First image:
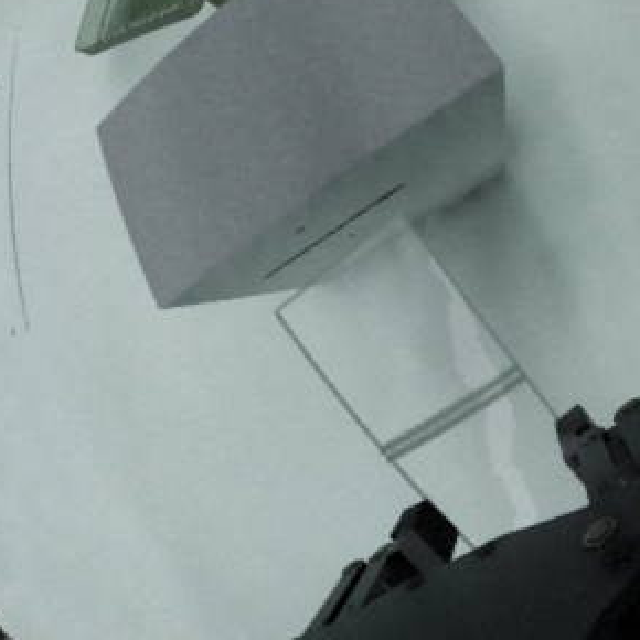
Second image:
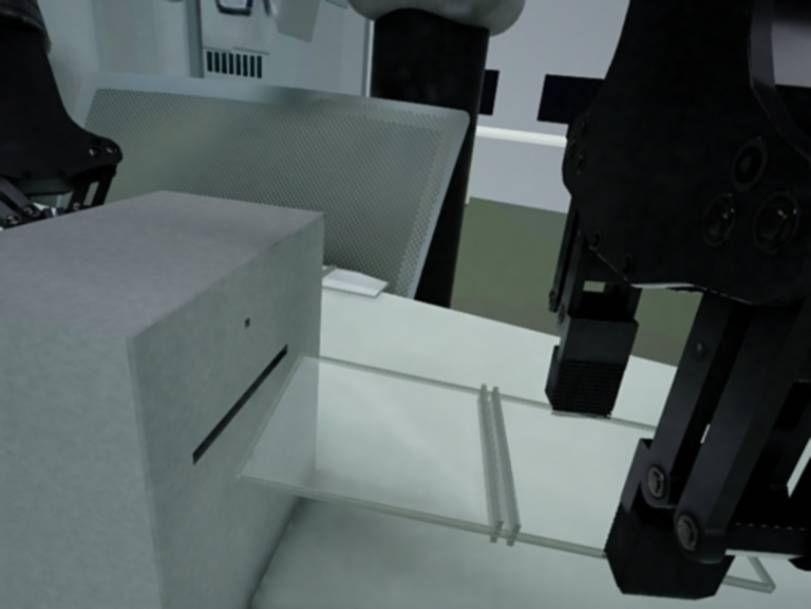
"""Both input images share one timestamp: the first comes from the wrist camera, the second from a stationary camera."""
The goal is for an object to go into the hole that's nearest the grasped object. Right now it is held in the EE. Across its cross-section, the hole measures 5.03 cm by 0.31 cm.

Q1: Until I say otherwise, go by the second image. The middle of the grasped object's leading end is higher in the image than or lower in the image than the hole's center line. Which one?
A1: lower
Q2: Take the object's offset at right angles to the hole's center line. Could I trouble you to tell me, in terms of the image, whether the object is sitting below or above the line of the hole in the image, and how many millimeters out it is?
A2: Below, 1.7 mm
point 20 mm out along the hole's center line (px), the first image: (366, 295)
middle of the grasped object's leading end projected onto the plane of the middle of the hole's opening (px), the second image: (242, 398)
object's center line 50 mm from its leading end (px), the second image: (476, 447)
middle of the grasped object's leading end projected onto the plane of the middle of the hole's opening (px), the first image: (319, 240)
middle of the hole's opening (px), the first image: (330, 233)
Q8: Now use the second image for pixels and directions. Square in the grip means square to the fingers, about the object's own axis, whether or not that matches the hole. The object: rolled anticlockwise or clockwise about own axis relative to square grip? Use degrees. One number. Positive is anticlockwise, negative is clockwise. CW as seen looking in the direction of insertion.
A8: 1.1
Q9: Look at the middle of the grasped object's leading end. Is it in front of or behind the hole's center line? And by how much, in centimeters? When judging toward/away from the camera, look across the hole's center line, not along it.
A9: in front, 0.32 cm
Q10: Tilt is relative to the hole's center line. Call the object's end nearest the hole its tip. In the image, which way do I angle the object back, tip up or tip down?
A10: Tip down
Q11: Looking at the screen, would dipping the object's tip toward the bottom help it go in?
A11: Yes
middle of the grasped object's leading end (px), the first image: (332, 263)
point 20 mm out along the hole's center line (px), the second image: (326, 407)
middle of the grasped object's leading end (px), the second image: (272, 404)
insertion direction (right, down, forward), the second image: [-0.98, -0.15, 0.11]
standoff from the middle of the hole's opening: 0.77 cm
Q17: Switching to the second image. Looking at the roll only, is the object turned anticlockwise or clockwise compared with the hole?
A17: anticlockwise
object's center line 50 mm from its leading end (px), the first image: (441, 405)
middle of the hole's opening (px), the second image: (249, 393)
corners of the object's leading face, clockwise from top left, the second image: (301, 351), (300, 356), (231, 481), (232, 476)
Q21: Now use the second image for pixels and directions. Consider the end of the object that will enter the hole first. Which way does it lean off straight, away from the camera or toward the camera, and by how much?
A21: Toward the camera, 7.0°
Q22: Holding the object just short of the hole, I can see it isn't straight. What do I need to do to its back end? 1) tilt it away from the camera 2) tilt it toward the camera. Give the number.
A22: 2
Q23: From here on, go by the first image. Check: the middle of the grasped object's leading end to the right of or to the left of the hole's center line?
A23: left
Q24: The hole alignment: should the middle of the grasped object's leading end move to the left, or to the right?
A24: right
